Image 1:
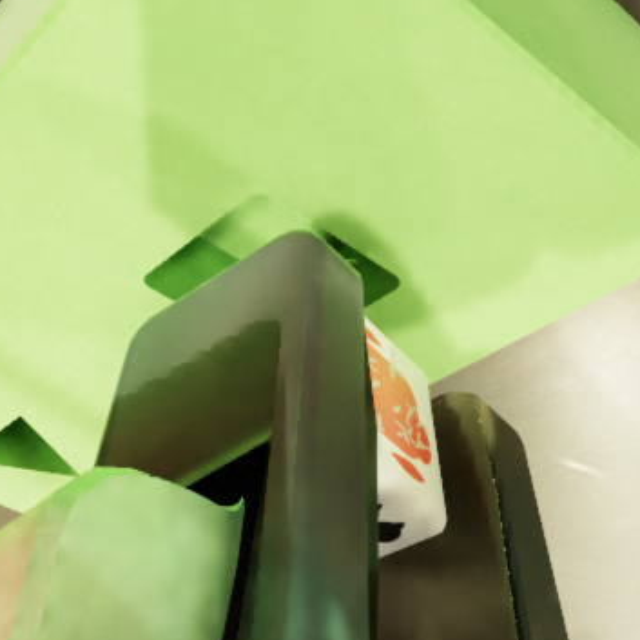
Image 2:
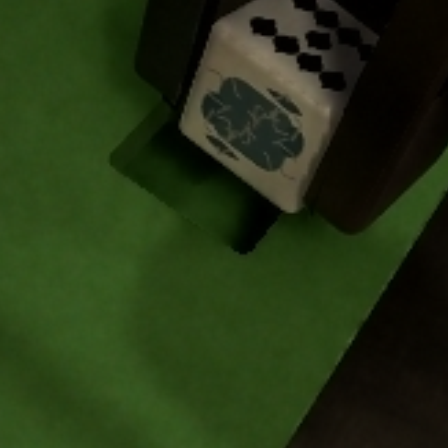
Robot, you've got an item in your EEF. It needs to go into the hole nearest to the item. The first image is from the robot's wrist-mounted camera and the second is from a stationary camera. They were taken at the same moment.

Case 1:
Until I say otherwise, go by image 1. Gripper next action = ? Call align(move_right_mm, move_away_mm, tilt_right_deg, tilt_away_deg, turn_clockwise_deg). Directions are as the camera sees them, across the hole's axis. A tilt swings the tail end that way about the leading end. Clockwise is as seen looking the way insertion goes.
align(-4.1, -2.1, -1, 9, -9)
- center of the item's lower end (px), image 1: (309, 360)
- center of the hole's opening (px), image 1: (270, 282)
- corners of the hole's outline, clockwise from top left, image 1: (137, 281), (257, 187), (406, 282), (280, 358)
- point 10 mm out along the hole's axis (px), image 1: (263, 372)
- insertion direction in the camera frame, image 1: [0.06, -0.67, 0.74]
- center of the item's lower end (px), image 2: (273, 146)
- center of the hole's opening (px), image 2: (218, 161)
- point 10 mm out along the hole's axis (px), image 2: (242, 111)
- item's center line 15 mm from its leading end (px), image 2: (314, 47)
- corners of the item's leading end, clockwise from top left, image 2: (172, 131), (256, 75), (365, 159), (290, 222)
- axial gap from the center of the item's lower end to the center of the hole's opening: 7.0 mm
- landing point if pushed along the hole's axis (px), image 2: (255, 179)
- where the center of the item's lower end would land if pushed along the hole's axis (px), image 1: (311, 298)
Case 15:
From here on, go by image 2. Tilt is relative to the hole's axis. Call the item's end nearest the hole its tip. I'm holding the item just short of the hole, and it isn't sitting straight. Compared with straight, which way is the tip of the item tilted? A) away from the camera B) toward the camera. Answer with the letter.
B
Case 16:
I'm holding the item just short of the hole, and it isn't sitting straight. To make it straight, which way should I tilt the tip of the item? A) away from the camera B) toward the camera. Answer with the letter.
A
